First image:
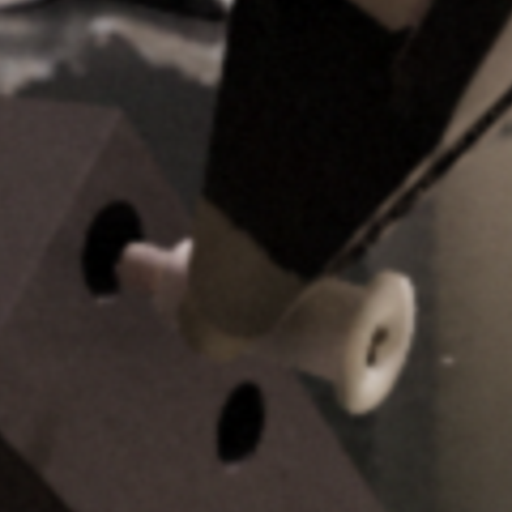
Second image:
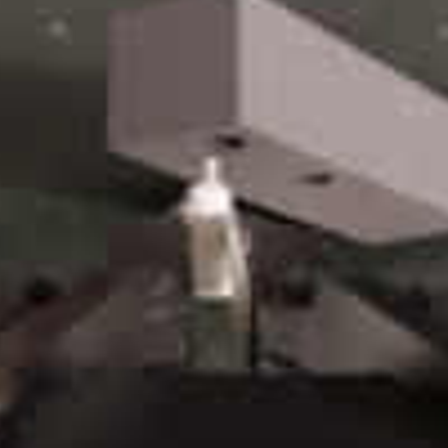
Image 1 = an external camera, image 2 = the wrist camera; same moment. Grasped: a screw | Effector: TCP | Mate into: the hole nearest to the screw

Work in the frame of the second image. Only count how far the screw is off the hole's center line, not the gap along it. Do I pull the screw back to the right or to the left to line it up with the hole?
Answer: right
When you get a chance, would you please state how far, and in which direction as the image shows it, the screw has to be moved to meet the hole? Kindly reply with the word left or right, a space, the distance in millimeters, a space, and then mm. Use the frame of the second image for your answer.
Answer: right 2.1 mm
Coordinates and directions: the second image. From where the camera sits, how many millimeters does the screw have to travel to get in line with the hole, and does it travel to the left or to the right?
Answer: 2.1 mm, to the right
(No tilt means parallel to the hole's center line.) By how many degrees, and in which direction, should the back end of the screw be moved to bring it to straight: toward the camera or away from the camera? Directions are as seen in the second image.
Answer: 9°, toward the camera
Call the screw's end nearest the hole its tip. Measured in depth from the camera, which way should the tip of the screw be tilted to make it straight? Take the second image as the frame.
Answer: Away from the camera
